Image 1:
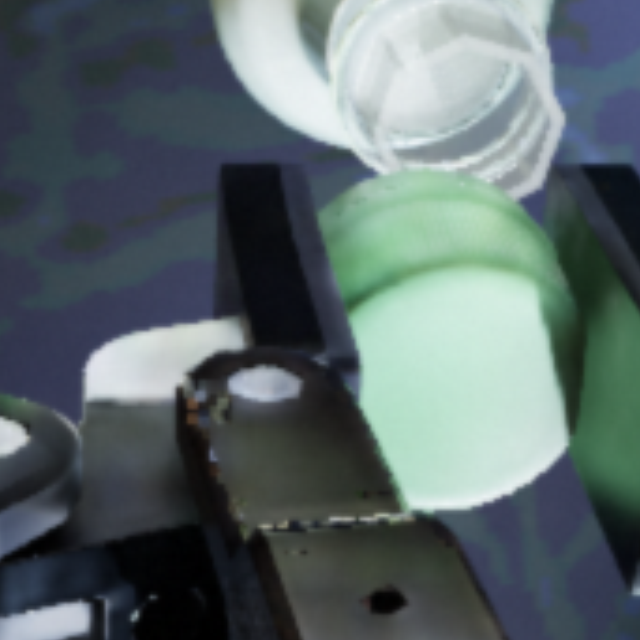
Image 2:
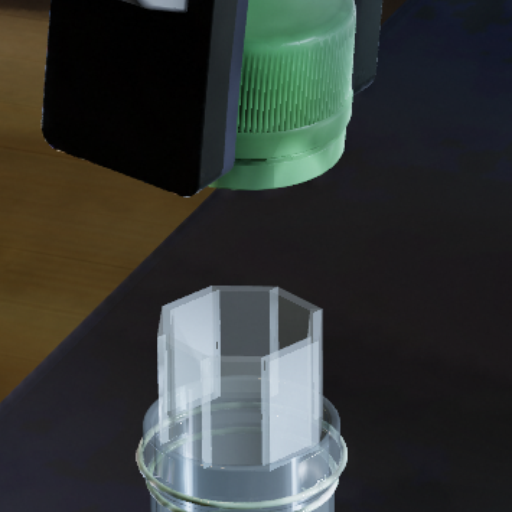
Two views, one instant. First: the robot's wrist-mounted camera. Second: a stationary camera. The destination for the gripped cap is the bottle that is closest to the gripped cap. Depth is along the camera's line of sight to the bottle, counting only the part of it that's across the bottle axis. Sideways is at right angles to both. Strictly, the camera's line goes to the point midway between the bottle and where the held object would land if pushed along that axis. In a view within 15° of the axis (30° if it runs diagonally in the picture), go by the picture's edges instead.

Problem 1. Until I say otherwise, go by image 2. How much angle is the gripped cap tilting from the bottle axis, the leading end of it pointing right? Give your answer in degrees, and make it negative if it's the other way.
-4

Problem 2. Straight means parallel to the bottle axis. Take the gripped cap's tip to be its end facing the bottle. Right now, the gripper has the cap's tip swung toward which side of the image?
Left

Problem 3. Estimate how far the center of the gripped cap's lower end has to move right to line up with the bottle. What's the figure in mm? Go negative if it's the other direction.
0.3

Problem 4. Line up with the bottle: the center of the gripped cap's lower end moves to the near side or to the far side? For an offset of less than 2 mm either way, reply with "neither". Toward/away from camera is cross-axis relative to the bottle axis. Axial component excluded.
far side

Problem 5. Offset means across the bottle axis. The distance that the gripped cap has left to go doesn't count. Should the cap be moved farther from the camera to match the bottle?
Yes

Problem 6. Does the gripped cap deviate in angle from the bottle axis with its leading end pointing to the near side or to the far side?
far side

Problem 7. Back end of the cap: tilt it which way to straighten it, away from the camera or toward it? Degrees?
Away from the camera, 2°
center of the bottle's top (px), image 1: [469, 129]
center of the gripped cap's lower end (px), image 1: [416, 291]
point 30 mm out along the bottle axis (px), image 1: [527, 227]
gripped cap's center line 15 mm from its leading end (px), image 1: [444, 371]
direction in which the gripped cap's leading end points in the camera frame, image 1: [-0.04, -0.37, 0.93]
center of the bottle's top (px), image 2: [240, 323]
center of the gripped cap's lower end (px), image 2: [235, 139]
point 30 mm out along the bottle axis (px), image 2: [236, 97]
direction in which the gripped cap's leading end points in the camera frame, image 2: [-0.02, 0.86, 0.51]
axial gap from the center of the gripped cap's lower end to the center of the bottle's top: 30.1 mm
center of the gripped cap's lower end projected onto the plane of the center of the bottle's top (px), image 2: [238, 369]
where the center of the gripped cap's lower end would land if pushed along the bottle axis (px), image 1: [374, 184]
